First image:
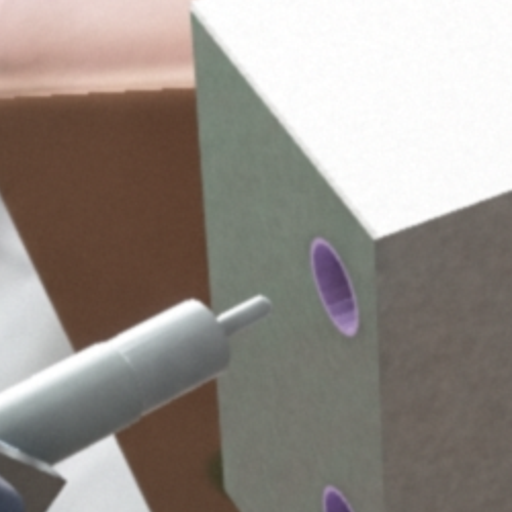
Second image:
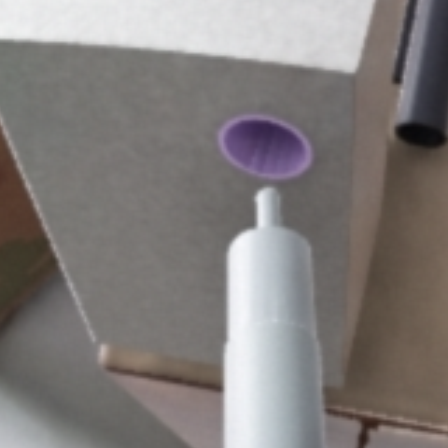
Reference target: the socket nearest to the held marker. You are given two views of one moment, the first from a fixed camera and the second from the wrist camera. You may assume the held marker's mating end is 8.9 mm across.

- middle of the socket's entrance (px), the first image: x=334, y=287
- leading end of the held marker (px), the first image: x=269, y=303
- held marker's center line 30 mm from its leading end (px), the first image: x=59, y=413
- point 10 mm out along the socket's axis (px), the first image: x=255, y=315
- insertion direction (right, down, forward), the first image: [0.88, -0.32, 0.36]
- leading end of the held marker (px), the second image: x=268, y=190
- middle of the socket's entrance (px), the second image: x=265, y=147
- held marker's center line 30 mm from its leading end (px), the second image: x=275, y=415
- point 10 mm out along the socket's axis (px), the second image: x=245, y=209
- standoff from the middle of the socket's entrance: 9.5 mm
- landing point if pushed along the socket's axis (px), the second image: x=286, y=130
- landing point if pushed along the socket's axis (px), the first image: x=344, y=276

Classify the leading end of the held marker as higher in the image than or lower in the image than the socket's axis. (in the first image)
higher

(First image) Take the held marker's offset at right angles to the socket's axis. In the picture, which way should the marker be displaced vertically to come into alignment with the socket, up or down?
Down

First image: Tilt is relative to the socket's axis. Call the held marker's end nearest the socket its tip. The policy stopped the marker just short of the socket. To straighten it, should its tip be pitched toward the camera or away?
Its tip should be pitched toward the camera.

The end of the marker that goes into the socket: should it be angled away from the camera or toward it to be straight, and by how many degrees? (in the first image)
Toward the camera, 14.1°

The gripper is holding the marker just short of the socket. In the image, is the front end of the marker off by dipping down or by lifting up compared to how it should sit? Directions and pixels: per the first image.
up

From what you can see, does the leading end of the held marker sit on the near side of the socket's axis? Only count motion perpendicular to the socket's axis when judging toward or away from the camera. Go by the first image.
yes

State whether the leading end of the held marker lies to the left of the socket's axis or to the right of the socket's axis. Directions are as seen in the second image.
right

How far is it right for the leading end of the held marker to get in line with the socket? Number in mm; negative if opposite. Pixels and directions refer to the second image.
-1.9
